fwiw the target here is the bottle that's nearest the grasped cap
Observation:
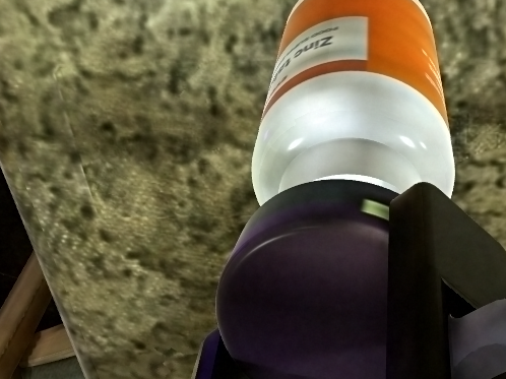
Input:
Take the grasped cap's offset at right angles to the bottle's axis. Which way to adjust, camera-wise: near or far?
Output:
Far.

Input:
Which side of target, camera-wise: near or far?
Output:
Near.

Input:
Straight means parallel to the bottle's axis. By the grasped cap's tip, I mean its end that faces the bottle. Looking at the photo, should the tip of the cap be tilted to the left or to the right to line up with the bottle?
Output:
To the left.

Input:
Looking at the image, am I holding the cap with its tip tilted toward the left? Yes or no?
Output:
No

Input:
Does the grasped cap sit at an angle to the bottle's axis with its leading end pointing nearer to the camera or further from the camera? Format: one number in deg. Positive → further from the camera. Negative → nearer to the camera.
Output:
6.9
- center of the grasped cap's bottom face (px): (346, 278)
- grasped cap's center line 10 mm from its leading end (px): (338, 315)
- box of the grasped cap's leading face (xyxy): [236, 177, 463, 367]
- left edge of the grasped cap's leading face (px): (236, 264)
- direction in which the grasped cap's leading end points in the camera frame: [0.18, -0.42, 0.89]
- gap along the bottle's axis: 29.7 mm
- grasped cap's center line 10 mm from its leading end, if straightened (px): (344, 322)
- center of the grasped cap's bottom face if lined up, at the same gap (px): (344, 343)
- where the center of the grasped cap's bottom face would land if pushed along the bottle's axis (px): (351, 177)
